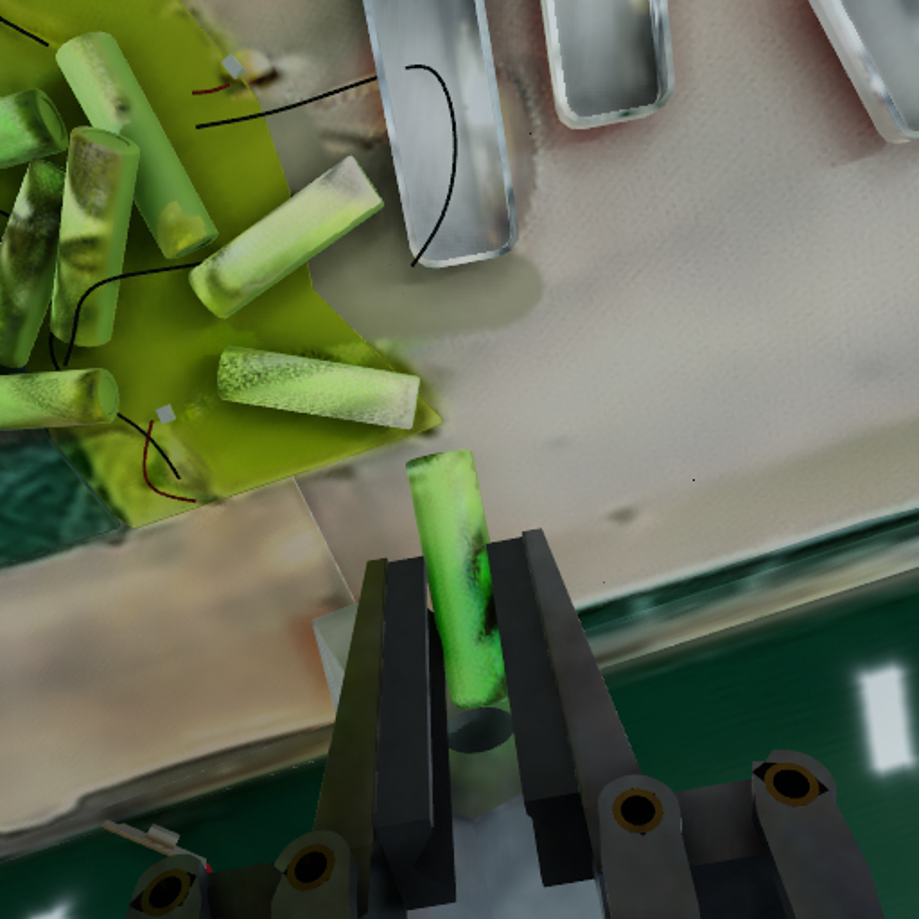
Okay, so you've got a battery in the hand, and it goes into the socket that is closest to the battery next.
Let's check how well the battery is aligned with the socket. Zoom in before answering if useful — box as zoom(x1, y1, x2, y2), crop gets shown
zoom(300, 440, 750, 890)
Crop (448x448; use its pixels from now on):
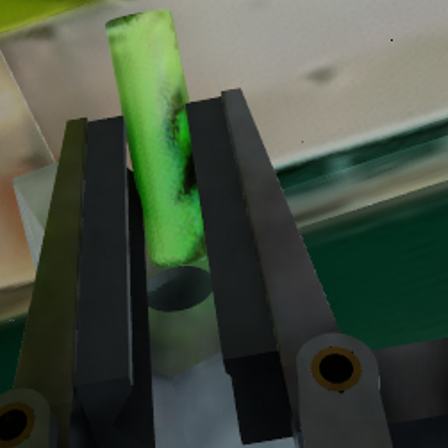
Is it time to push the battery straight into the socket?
No. Swing the battery's back end 18.7 degrees closer to the camera, pivoting on its leading end. Move the battery 2.8 mm left and 4.2 mm closer to the camera. Then guide it straight in.
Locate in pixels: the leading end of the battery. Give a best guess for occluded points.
[185, 257]
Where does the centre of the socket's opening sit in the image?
[177, 287]
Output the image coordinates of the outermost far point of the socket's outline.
[173, 267]
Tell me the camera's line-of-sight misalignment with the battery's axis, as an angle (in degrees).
76.9
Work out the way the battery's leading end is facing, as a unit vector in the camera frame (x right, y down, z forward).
[0.19, 0.98, -0.07]
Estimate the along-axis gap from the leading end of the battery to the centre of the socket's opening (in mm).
4.0
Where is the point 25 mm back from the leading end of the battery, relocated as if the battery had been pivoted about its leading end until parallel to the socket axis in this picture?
[163, 149]
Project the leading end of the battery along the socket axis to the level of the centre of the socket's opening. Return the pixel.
[188, 273]
